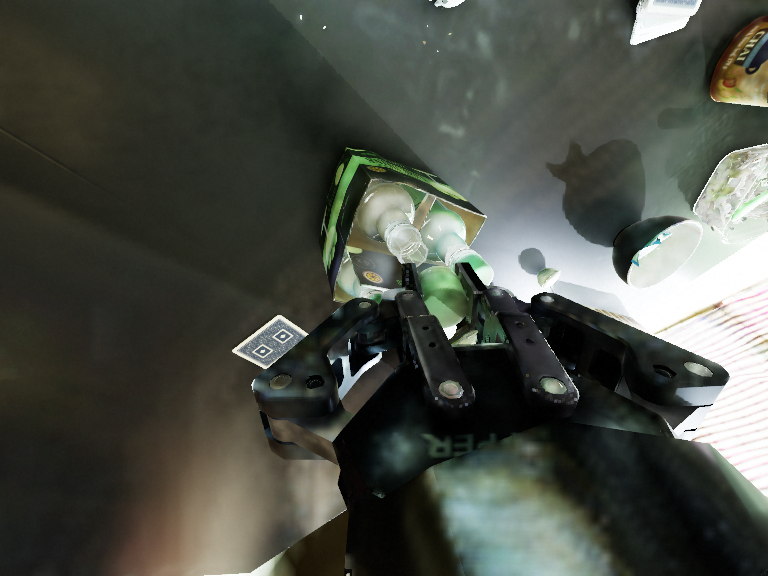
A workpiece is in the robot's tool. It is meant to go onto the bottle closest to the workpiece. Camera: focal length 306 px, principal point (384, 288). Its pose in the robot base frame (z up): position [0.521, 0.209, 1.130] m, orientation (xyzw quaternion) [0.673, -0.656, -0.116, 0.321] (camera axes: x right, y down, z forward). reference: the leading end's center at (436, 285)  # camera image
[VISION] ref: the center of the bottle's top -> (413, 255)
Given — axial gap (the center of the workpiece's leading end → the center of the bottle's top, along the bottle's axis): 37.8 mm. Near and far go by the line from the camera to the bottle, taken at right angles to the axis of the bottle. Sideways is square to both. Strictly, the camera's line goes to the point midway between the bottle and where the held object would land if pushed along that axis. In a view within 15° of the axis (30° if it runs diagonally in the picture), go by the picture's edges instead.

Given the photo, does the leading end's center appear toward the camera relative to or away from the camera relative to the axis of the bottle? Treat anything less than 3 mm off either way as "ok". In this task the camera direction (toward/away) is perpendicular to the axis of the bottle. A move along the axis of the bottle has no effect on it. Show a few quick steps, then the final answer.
Leading end at (436, 285), bottle at (413, 255)
Gap along the axis ≈ 37.8 mm
Pushed straight on, it lands at (413, 252)
Its miss has a component of 3.0 px toward the camera
Scale that way ≈ 1.23 px/mm
Offset = 3.0 / 1.23 = 2.4 mm
=> ok
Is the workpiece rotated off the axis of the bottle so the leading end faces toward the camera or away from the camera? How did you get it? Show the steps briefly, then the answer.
If it were straight, the workpiece would be seen about 44° from end-on
It's seen about 32° from end-on
Its rear end leans 44 - 32 = 12° toward the camera, so its leading end points away from the camera
=> away
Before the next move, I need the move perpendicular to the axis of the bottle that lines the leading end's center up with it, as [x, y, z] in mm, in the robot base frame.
[-2.4, -0.9, 0.0]
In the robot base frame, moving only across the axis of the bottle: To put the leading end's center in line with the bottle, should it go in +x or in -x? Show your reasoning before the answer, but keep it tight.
Move right ≈ -0.8 mm, along [0.62, -0.78, 0.00]
Move away from the camera ≈ 2.5 mm, along [-0.78, -0.62, 0.00]
x: -0.8 × 0.62 + 2.5 × -0.78 = -2.4 mm
=> -x
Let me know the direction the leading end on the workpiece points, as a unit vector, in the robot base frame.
[-0.08, -0.26, -0.96]
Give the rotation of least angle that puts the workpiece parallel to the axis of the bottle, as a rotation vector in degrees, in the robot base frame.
[15, -4, 0]
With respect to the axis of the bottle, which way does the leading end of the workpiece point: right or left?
right
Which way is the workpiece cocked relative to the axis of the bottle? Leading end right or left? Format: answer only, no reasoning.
right
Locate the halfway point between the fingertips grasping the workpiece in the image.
(434, 279)
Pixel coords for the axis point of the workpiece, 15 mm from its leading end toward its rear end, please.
(440, 300)
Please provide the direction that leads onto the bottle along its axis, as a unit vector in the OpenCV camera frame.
[-0.26, -0.58, 0.77]
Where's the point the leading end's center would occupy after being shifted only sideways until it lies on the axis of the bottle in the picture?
(436, 289)
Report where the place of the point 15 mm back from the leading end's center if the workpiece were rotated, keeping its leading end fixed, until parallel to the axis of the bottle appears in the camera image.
(447, 302)
